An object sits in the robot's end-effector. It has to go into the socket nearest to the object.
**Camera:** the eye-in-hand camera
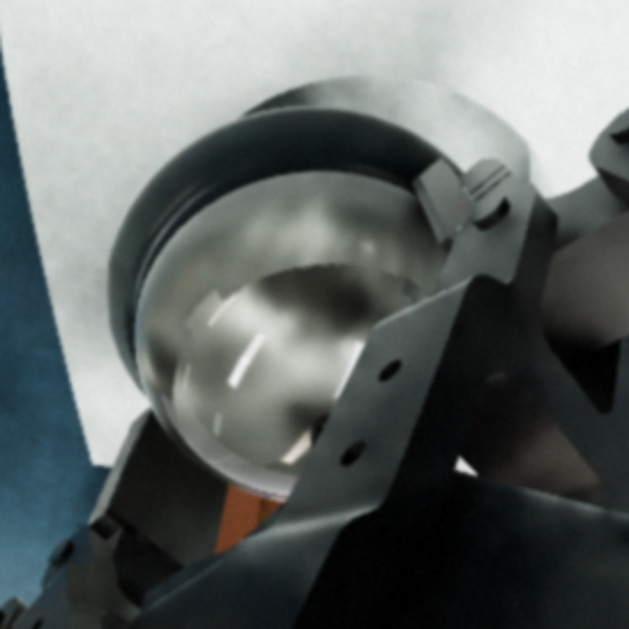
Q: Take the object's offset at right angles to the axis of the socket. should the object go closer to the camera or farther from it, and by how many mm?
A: closer to the camera, 3 mm
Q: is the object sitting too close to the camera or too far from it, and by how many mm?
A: too far from the camera, 3 mm
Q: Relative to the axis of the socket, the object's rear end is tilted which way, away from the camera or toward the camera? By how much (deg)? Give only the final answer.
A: 8 degrees toward
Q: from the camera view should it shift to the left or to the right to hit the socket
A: to the right
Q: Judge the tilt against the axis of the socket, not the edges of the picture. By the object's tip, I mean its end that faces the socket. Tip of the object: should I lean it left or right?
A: Right.
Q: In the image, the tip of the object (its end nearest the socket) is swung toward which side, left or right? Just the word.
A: left
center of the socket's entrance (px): (368,263)
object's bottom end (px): (307,299)
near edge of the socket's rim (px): (371,75)
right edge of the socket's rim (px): (560,267)
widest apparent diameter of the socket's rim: 392 px
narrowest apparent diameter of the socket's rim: 325 px
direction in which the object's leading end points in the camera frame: [-0.04, -0.56, 0.83]
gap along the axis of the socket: 8 mm
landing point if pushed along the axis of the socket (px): (308,276)
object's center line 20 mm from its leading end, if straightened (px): (303,367)
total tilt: 11 degrees
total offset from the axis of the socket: 13 mm
